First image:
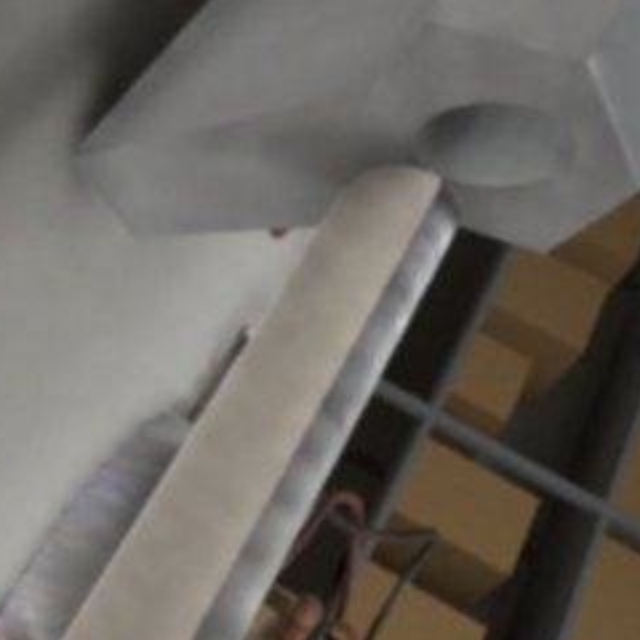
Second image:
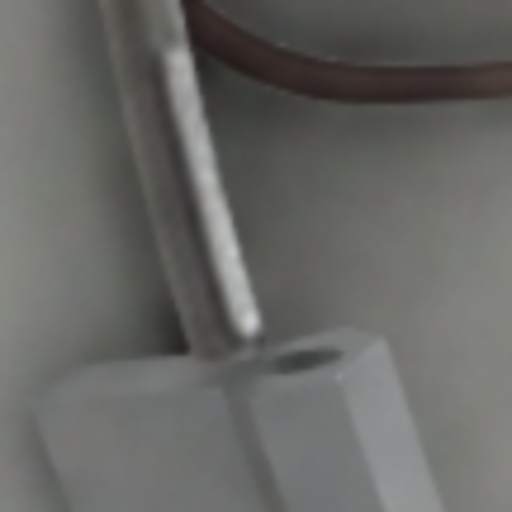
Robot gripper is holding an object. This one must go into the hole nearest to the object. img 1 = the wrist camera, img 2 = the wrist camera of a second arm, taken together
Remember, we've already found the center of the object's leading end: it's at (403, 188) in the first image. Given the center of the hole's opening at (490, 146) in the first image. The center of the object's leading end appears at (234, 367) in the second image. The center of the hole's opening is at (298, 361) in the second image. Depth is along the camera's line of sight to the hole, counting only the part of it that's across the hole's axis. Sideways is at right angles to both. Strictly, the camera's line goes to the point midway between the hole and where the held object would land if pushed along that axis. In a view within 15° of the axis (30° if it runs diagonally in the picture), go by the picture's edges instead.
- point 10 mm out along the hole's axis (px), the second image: (270, 272)
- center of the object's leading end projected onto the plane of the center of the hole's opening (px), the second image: (236, 373)
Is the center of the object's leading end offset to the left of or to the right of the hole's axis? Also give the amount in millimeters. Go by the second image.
left, 7.2 mm
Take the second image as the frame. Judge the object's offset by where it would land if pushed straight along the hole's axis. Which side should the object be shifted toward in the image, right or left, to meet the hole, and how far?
Right, 7.2 mm
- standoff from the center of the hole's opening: 0.7 mm
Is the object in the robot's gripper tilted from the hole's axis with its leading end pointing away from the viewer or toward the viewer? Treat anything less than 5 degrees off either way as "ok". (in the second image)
ok
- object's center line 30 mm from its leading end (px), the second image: (158, 93)
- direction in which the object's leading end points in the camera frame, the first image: [0.44, -0.72, 0.54]
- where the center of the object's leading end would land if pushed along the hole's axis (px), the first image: (407, 181)
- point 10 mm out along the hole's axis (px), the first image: (432, 251)
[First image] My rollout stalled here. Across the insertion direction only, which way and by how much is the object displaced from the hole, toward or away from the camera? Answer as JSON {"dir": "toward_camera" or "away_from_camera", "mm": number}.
{"dir": "away_from_camera", "mm": 7.1}
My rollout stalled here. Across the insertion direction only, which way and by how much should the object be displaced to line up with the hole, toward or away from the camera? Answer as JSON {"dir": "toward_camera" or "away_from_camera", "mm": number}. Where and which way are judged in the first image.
{"dir": "toward_camera", "mm": 7.1}
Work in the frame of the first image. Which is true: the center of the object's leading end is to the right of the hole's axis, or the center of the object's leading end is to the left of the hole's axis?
left
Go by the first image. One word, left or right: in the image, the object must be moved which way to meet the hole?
right
